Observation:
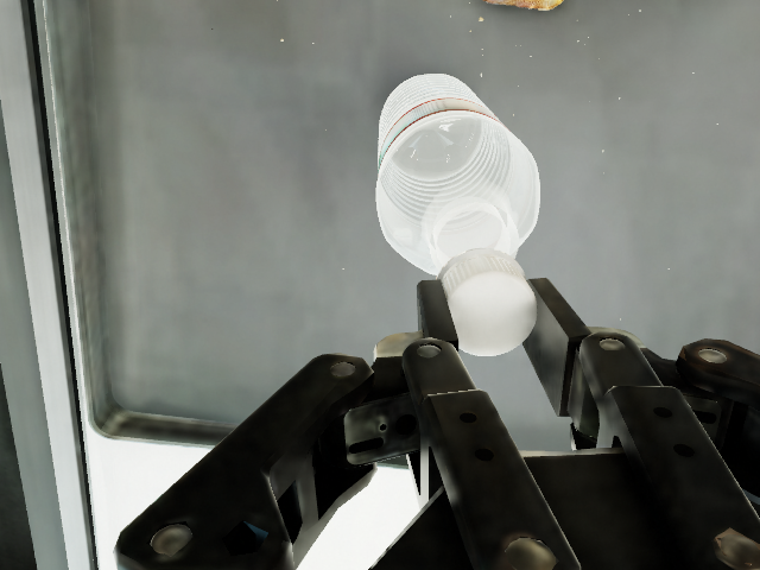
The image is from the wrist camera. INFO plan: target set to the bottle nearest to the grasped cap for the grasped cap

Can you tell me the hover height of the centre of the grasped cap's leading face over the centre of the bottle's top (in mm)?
9 mm
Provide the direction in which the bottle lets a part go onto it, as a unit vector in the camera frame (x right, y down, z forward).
[0.02, -0.43, 0.90]
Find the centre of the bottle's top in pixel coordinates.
(473, 245)
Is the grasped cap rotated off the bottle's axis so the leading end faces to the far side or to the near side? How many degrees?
far side, 1°
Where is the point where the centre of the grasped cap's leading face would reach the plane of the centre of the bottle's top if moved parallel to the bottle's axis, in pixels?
(475, 277)
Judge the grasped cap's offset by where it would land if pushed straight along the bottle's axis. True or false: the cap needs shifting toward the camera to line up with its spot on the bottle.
True
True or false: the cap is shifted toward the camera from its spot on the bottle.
False
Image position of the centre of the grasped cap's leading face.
(479, 291)
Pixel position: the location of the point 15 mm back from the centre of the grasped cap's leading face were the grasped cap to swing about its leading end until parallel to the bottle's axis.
(486, 316)
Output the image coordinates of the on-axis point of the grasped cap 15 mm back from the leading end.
(490, 314)
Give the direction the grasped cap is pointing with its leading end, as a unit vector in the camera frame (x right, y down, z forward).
[-0.04, -0.40, 0.91]
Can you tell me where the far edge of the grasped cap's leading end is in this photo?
(491, 330)
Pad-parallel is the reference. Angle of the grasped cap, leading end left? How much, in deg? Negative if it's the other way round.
1
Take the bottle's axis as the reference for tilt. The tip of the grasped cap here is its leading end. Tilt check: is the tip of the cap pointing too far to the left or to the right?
left
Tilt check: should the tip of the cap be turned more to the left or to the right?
right
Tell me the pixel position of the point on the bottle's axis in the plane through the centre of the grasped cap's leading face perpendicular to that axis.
(477, 258)
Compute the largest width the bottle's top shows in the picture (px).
76 px
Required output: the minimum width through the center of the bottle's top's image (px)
68 px
